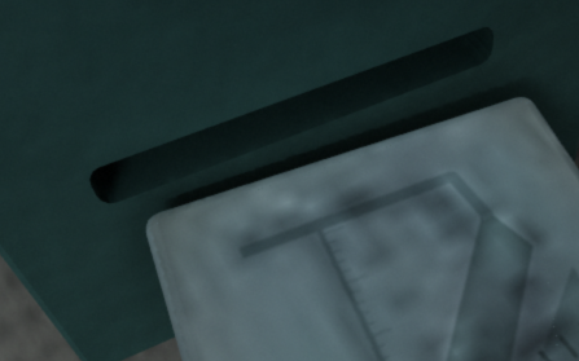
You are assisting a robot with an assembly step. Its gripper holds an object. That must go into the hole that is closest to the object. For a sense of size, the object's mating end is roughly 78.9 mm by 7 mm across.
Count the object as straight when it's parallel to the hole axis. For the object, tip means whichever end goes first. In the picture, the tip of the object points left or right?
right
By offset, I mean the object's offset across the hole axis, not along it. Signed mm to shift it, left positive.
1.9 mm
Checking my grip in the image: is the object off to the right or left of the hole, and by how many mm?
Right, 1.9 mm
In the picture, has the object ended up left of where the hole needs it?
No
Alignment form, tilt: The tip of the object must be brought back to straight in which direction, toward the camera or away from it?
The tip must be brought back 5° away from the camera.
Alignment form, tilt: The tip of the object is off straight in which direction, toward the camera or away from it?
The tip is off straight by 5° toward the camera.
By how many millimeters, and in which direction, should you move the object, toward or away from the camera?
8.4 mm toward the camera
